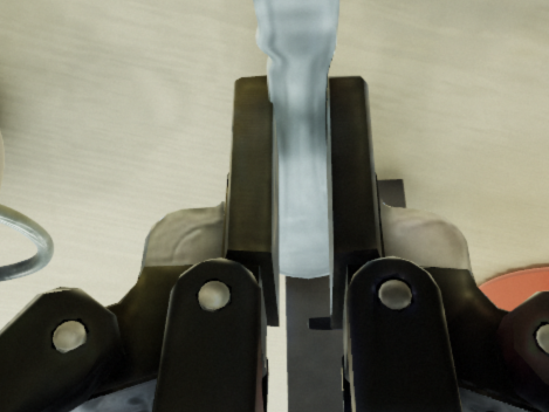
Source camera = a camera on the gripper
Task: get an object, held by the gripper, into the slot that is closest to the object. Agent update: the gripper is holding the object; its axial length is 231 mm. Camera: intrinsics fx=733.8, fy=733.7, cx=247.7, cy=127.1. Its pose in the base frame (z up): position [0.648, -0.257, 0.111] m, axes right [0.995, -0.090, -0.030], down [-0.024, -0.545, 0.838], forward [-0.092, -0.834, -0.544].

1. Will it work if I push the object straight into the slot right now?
No. Tilt the object's rear end 3° away from the camera, pivoting on its leading end. Move the object 10.4 mm right and 9.8 mm toward the camera. Then push it straight in.
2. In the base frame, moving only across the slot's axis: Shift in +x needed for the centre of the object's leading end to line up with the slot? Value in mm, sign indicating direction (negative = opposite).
10.2
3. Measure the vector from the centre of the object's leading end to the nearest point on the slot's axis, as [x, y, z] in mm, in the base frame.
[10.2, 0.0, 10.1]
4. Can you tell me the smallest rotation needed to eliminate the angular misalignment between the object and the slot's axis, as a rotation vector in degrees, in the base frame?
[-3, 0, 1]
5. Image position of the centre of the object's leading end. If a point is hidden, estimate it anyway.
(307, 274)
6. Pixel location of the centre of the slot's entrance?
(346, 323)
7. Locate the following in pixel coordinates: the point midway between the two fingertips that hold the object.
(302, 110)
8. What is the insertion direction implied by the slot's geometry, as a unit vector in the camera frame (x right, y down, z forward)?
[0.09, 0.54, 0.83]
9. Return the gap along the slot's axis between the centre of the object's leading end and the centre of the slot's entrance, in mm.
10.7 mm
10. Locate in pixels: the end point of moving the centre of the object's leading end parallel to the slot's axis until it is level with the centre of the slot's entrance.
(308, 288)
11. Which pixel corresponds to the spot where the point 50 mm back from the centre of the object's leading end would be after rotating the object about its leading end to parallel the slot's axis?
(302, 186)
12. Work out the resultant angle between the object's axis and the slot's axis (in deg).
3°
